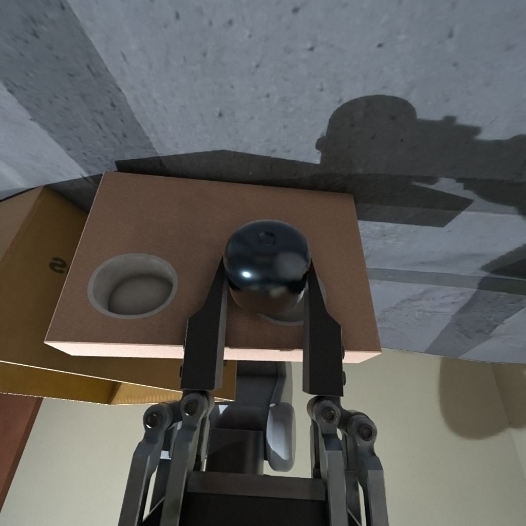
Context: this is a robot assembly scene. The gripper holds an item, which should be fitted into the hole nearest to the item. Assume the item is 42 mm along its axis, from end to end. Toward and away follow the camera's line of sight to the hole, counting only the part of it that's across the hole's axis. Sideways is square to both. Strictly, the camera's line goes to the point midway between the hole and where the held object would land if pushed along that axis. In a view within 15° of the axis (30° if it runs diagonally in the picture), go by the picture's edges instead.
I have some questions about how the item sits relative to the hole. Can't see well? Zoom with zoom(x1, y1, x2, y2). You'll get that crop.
zoom(150, 190, 330, 370)
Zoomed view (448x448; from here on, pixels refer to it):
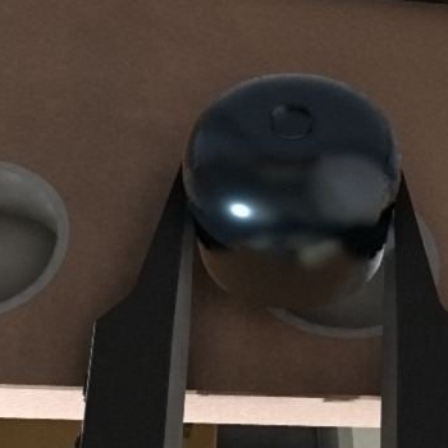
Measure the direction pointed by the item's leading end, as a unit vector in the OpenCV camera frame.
[0.01, 0.49, 0.87]
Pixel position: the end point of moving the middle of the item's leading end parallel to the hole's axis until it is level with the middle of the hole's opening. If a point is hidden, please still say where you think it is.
[286, 250]
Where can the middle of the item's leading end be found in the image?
[291, 236]
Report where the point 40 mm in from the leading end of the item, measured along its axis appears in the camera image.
[291, 126]
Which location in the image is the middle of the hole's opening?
[342, 255]
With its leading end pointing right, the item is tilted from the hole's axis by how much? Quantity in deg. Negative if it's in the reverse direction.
8
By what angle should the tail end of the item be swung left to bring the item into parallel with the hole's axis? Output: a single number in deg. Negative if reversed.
-8
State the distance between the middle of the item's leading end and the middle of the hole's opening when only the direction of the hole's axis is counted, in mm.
7.7 mm
